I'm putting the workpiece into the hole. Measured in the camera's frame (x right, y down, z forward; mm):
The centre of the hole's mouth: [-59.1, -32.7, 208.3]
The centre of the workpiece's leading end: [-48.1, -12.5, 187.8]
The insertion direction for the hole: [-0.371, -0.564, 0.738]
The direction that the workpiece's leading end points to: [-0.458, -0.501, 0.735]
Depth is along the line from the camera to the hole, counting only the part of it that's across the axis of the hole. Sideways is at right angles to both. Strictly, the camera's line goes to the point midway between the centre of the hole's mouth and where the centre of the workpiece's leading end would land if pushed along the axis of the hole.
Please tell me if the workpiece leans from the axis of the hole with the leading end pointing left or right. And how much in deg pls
left, 6°
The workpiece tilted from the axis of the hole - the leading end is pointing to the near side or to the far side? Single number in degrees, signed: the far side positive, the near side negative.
2
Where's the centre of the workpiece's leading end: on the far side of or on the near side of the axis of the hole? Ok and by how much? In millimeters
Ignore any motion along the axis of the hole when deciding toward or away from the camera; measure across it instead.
far side, 3.5 mm
